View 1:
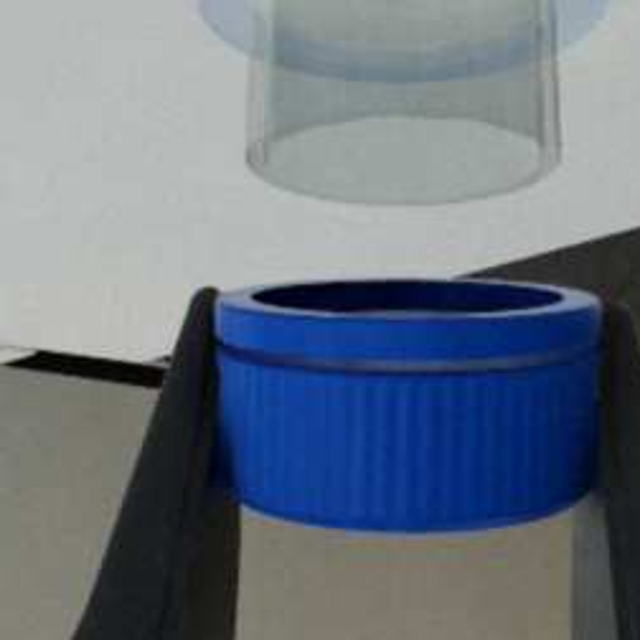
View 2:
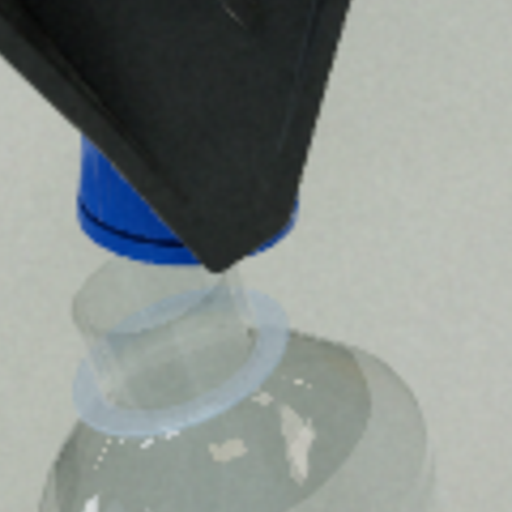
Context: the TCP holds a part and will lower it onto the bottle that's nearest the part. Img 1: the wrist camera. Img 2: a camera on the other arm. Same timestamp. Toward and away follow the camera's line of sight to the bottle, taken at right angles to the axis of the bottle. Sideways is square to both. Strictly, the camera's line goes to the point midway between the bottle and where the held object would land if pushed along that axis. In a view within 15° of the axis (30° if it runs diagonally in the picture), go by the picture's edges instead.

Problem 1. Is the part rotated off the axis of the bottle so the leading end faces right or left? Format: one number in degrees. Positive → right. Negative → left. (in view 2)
-19
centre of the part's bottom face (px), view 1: (406, 295)
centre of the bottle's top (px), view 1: (402, 162)
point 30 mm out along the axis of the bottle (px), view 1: (404, 571)
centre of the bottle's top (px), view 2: (152, 285)
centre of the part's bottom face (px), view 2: (187, 212)
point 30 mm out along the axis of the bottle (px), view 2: (87, 102)
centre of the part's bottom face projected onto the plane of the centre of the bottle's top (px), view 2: (205, 262)
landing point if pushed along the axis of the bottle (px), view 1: (406, 192)
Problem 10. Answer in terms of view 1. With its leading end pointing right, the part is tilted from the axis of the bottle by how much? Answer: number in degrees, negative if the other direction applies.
0
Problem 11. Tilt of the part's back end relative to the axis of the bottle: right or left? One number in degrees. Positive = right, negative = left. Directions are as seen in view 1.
0
